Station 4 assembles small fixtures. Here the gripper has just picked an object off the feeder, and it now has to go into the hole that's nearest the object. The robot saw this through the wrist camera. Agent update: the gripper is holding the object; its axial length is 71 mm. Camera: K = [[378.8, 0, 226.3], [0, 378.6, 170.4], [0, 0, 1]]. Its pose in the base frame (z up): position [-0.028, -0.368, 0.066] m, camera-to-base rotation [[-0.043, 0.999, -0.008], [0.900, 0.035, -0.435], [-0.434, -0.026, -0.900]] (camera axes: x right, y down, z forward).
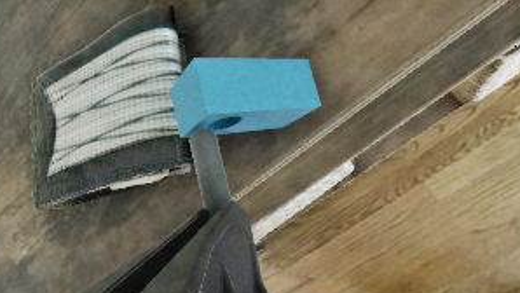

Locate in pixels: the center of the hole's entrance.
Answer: [223, 123]
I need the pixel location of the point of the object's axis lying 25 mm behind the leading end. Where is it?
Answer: [215, 194]
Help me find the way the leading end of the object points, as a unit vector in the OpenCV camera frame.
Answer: [-0.23, -0.96, 0.14]
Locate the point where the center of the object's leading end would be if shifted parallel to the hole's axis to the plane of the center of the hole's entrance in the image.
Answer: [200, 126]
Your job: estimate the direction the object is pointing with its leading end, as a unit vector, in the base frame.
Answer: [-0.95, -0.30, 0.00]
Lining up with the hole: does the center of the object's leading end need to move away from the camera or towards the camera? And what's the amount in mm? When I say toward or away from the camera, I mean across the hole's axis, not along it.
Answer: Can't tell exactly from this view: somewhere between 2.0 mm away and 14.0 mm away. A closer look or another angle would help.
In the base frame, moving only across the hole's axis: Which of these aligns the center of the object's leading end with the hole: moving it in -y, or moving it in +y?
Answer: +y
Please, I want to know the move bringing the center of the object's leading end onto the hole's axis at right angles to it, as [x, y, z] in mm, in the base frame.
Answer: [-2.1, 6.4, -7.8]
